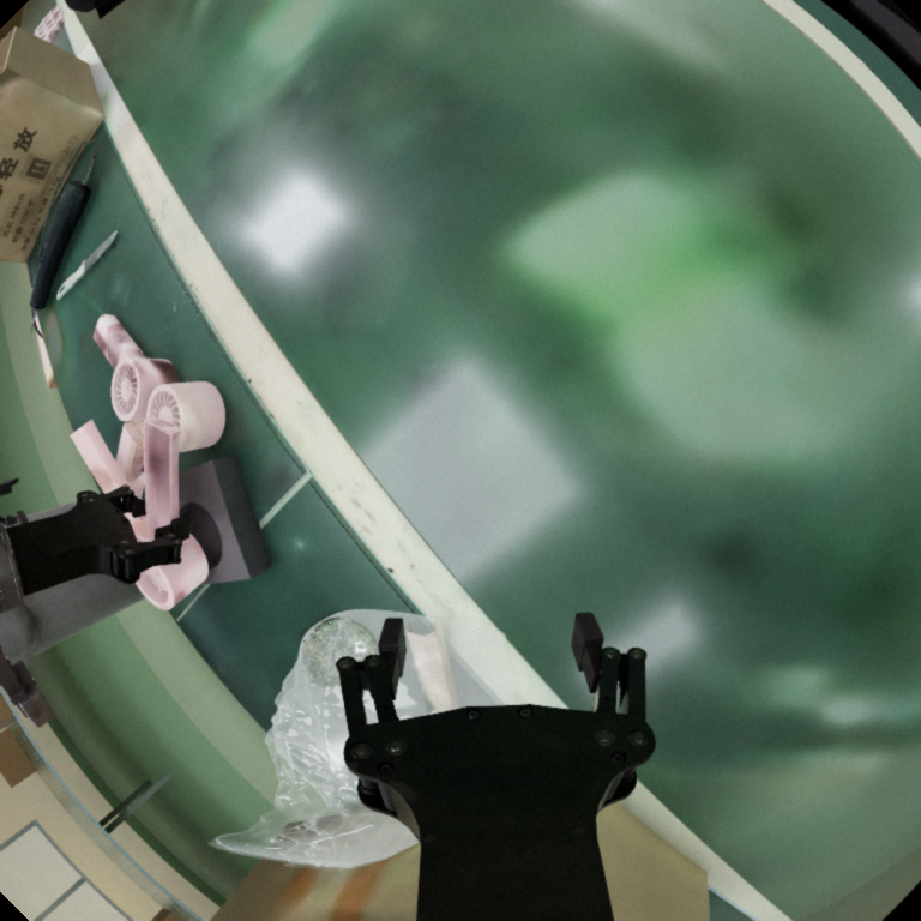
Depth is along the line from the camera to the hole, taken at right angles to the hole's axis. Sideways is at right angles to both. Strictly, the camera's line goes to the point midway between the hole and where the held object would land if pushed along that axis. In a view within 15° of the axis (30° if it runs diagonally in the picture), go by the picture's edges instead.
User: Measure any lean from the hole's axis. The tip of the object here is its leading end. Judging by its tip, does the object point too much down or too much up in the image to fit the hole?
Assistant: up
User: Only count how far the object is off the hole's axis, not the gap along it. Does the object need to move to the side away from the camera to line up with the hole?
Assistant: No
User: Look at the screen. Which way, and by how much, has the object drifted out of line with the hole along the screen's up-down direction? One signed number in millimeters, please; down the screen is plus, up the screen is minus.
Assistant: +10.1 mm
